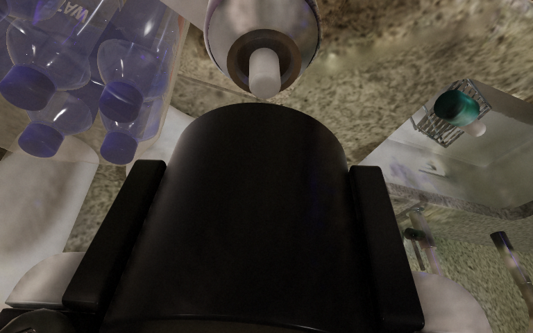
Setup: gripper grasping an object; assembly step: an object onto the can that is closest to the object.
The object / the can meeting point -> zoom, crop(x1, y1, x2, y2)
crop(60, 0, 380, 320)
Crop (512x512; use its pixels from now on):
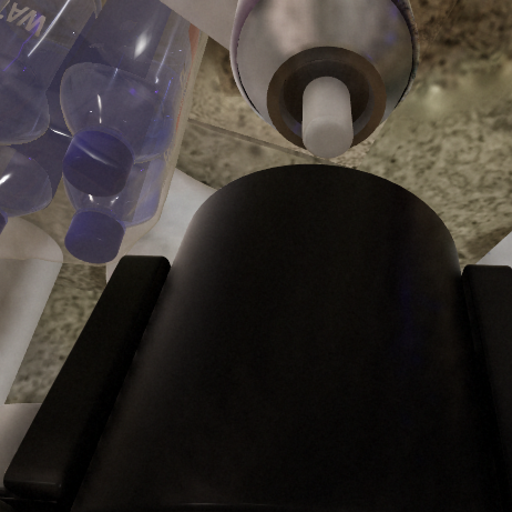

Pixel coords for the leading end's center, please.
(319, 277)

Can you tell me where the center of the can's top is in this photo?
(327, 140)

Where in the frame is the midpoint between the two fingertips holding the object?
(318, 287)

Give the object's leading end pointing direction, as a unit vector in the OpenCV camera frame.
[0.07, -0.73, 0.68]

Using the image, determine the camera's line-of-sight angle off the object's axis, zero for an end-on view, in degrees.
49 deg

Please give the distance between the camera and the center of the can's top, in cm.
10.9 cm

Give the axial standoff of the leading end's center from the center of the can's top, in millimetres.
36.1 mm

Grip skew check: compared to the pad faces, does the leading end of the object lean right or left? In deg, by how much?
0 deg

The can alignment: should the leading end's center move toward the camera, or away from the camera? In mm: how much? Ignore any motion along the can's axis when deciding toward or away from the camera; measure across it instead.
Toward, 3.4 mm

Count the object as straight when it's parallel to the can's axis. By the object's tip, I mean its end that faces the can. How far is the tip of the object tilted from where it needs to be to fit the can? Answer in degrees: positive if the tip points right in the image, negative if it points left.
+5°

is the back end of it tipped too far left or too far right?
left

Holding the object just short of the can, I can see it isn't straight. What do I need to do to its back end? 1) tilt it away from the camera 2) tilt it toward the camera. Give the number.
1

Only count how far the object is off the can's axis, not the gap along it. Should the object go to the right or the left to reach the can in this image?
The right

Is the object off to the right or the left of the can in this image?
The left
